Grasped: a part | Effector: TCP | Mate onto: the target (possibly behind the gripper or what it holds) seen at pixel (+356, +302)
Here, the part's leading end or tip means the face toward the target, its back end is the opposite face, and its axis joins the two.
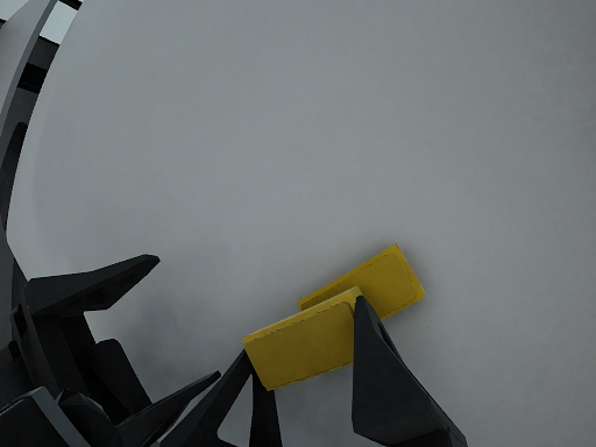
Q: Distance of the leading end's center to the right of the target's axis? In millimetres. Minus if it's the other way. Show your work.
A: Leading end at x=317, y=336, target at x=356, y=302
Gap along the axis ≈ 2.4 mm
Pushed straight on, it lands at x=318, y=334
Its miss has a component of 37.4 px to the left
Scale that way ≈ 1.84 px/mm
Offset = 37.4 / 1.84 = 20.3 mm
=> -20.3
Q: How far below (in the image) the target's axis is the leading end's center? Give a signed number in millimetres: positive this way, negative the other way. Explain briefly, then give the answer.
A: Leading end at x=317, y=336, target at x=356, y=302
Gap along the axis ≈ 2.4 mm
Pushed straight on, it lands at x=318, y=334
Its miss has a component of 35.0 px toward the bottom of the picture
Scale that way ≈ 1.81 px/mm
Offset = 35.0 / 1.81 = 19.3 mm
=> 19.3
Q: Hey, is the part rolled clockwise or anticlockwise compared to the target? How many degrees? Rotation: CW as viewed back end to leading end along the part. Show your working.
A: Across its leading end, its midline runs from x=304, y=309 to x=329, y=361
Matched to the target, that would run from x=302, y=310 to x=331, y=360
So it's rolled about 4° clockwise
=> clockwise, 4°
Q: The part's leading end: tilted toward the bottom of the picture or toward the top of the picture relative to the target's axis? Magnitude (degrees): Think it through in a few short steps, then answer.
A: Leading end at x=317, y=336
20 mm back along its center line: x=304, y=348
If it were straight, that would be at x=304, y=347
The difference has a component of 0.3 px toward the bottom of the picture
At about 1.93 px/mm, that's 0.3 / 1.93 = 0.2 mm
Its back end leans asin(0.2 / 20) = 1° that way, so its leading end points toward the top of the picture
=> up, 1°
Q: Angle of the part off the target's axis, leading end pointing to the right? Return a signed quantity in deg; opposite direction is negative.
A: 0
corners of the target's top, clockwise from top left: x=298, y=305, x=392, y=249, x=419, y=296, x=322, y=348
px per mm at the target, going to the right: 1.9
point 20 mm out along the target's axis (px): x=348, y=310
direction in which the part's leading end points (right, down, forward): [0.36, 0.05, 0.93]
